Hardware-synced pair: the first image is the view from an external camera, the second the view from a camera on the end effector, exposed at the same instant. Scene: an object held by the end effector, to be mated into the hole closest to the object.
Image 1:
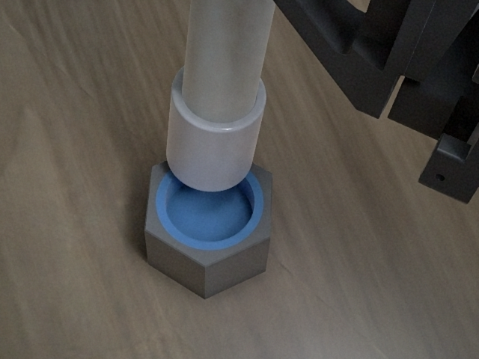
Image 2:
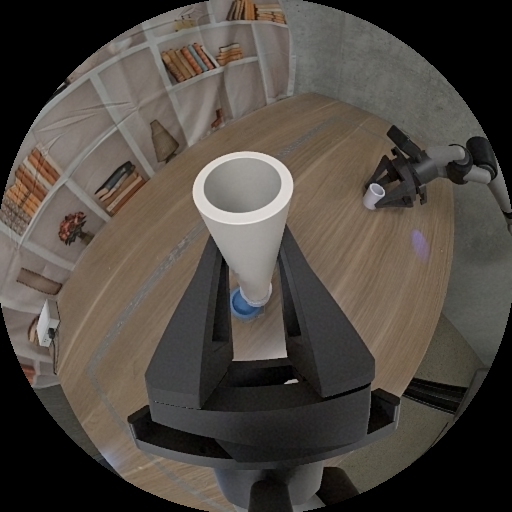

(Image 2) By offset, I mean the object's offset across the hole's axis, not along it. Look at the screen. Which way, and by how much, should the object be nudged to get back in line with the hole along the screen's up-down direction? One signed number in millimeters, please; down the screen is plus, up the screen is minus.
+9.1 mm
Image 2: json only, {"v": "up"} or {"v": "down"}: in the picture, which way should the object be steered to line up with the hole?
{"v": "down"}
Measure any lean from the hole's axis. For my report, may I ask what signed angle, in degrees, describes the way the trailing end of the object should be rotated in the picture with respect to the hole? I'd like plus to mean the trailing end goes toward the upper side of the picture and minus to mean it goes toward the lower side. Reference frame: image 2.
+2°
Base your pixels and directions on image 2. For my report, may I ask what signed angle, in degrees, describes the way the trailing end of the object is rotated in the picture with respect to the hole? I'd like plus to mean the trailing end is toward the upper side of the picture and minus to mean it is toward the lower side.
-2°
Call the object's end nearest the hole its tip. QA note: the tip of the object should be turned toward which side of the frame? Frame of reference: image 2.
Right
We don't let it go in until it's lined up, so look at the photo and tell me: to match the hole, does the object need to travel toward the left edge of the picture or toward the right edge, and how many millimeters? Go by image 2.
Toward the left edge, 15.0 mm
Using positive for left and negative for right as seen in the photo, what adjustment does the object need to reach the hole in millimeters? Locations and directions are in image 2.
+15.0 mm
